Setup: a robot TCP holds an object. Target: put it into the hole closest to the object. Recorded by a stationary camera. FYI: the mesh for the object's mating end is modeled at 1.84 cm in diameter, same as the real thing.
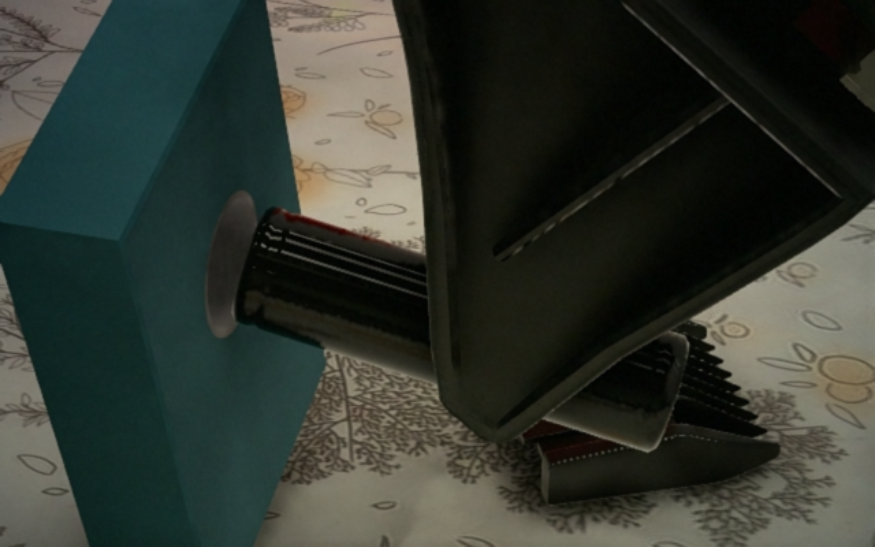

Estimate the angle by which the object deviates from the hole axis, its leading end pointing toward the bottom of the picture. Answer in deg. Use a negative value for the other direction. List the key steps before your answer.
Leading end at x=249, y=262
50 mm back along its center line: x=565, y=362
If it were straight, that would be at x=572, y=312
The difference has a component of 51.2 px toward the bottom of the picture
At about 6.76 px/mm, that's 51.2 / 6.76 = 7.6 mm
Its tail end leans asin(7.6 / 50) = 9° that way, so its leading end points toward the top of the picture
Final answer: -9
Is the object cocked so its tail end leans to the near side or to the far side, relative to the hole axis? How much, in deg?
13 deg to the far side
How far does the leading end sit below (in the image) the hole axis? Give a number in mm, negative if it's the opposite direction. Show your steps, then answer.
Leading end at x=249, y=262, hole at x=232, y=264
Gap along the axis ≈ 3.2 mm
Pushed straight in, it lands at x=229, y=259
Its miss has a component of 4.9 px toward the top of the picture
Scale that way ≈ 6.6 px/mm
Offset = 4.9 / 6.6 = 0.7 mm
Final answer: -0.7
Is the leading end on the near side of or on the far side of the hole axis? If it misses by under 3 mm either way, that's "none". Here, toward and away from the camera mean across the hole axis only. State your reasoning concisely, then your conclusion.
Leading end at x=249, y=262, hole at x=232, y=264
Gap along the axis ≈ 3.2 mm
Pushed straight in, it lands at x=229, y=259
Its miss has a component of 3.8 px to the near side
Scale that way ≈ 2.14 px/mm
Offset = 3.8 / 2.14 = 1.8 mm
Final answer: none
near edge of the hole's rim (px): x=209, y=261
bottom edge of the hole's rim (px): x=221, y=331
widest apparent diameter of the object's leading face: 122 px
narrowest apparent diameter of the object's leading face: 12 px
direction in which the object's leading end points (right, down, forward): [-0.95, -0.30, 0.02]
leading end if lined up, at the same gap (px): x=252, y=267
